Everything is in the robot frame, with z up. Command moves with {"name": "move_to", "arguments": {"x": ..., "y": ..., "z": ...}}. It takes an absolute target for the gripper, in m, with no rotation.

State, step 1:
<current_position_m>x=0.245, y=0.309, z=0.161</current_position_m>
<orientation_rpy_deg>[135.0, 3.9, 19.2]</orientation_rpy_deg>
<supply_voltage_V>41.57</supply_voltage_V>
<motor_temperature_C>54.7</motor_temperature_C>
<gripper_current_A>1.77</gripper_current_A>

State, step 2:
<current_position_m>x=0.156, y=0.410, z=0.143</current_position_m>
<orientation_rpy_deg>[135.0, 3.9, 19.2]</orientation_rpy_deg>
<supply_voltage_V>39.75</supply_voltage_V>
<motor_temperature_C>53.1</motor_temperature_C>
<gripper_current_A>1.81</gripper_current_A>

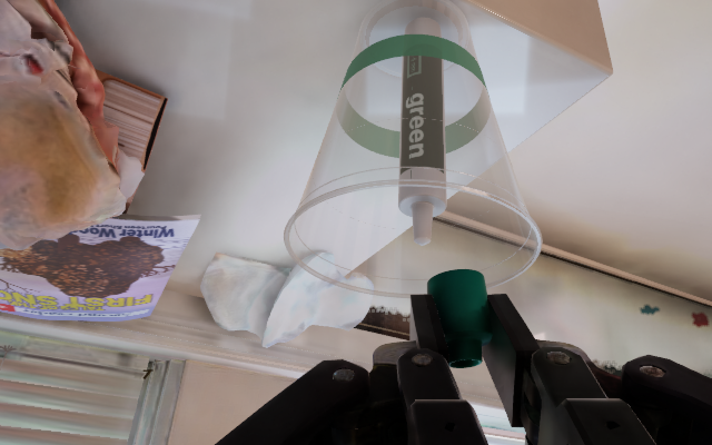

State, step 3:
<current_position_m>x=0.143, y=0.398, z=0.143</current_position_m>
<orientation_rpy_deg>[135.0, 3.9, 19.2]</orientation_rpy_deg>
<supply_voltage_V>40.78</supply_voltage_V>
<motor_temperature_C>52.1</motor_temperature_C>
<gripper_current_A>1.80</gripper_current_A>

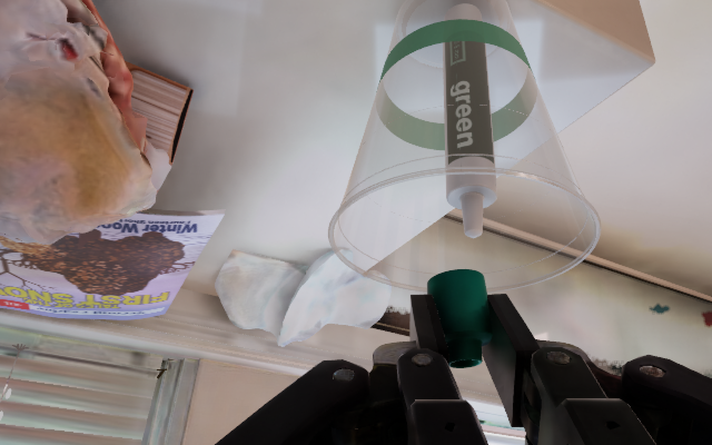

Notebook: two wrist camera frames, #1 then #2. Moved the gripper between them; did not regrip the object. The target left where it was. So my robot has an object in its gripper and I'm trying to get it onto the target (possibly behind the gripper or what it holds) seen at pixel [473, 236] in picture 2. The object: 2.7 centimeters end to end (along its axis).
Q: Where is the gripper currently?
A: x=0.143, y=0.398, z=0.143

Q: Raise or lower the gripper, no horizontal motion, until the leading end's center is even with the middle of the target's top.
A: {"name": "move_to", "arguments": {"x": 0.143, "y": 0.398, "z": 0.125}}

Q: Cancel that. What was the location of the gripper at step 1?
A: x=0.245, y=0.309, z=0.161
